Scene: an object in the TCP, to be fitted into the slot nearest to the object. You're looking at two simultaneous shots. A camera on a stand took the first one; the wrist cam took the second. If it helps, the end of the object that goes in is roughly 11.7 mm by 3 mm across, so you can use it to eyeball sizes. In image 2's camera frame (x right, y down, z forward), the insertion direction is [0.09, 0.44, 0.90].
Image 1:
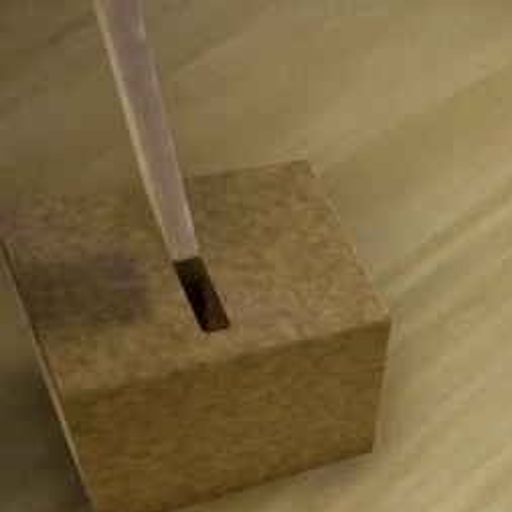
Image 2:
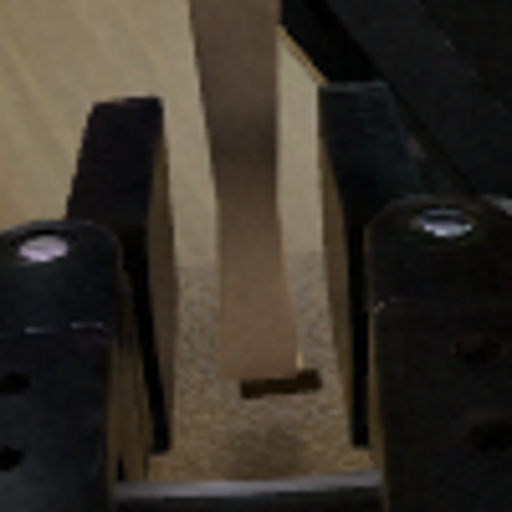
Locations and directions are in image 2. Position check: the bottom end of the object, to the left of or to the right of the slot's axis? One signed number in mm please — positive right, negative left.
-2.8

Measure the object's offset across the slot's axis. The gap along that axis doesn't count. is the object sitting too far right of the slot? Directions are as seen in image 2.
no

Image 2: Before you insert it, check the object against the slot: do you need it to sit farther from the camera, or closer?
Farther

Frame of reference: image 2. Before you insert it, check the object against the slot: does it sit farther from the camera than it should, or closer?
Closer

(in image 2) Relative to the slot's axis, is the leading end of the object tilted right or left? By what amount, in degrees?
0°

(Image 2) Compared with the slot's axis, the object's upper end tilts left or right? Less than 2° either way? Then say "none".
none

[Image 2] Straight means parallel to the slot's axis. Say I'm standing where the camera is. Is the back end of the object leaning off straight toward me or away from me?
Toward

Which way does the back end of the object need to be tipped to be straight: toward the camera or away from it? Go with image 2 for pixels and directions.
The back end needs to be tipped away from the camera.

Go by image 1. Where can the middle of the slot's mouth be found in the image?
(201, 294)

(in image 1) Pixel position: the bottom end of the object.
(175, 232)

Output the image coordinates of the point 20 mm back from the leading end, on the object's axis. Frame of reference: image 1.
(142, 107)

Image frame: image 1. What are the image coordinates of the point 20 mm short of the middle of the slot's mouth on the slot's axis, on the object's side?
(190, 183)

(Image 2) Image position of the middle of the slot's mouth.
(279, 384)

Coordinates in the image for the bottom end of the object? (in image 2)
(260, 371)

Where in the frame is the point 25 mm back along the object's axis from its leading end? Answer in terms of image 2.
(255, 310)

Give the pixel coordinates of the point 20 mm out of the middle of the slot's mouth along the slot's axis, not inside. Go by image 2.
(277, 327)

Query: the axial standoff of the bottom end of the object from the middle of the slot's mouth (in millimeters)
9.1

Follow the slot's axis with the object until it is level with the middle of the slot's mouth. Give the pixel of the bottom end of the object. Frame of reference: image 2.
(261, 396)

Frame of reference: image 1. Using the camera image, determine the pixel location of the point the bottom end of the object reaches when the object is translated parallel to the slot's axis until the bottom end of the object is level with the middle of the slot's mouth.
(181, 279)
